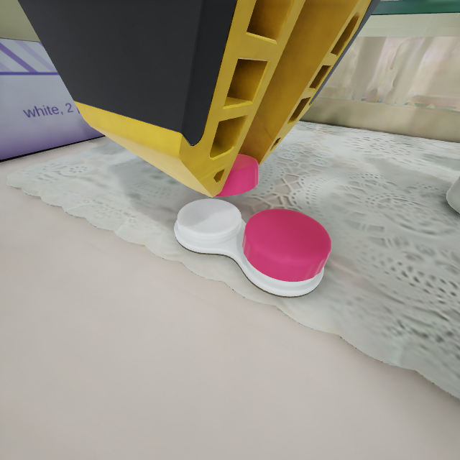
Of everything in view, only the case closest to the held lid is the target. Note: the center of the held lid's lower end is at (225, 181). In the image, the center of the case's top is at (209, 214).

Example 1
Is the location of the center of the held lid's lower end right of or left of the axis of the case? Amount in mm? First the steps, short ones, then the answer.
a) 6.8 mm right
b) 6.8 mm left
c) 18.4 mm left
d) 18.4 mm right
Leading end at (225, 181), case at (209, 214)
Gap along the axis ≈ 8.6 mm
Pushed straight on, it lands at (225, 199)
Its miss has a component of 15.5 px right
Scale that way ≈ 2.29 px/mm
Offset = 15.5 / 2.29 = 6.8 mm
Answer: a

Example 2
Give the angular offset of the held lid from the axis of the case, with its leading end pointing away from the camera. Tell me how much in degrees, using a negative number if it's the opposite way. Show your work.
Leading end at (225, 181)
10 mm back along its center line: (223, 158)
If it were straight, that would be at (226, 159)
The difference has a component of 0.7 px away from the camera
At about 0.89 px/mm, that's 0.7 / 0.89 = 0.8 mm
Its top leans asin(0.8 / 10) = 5° that way, so its leading end points towards the camera
Answer: -5

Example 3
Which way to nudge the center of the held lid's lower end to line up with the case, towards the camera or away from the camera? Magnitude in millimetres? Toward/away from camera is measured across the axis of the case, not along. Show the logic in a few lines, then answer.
Leading end at (225, 181), case at (209, 214)
Gap along the axis ≈ 8.6 mm
Pushed straight on, it lands at (225, 199)
Its miss has a component of 15.4 px away from the camera
Scale that way ≈ 1.24 px/mm
Offset = 15.4 / 1.24 = 12.4 mm
Answer: Towards, 12.4 mm

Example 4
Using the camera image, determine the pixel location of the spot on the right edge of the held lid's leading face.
(258, 179)
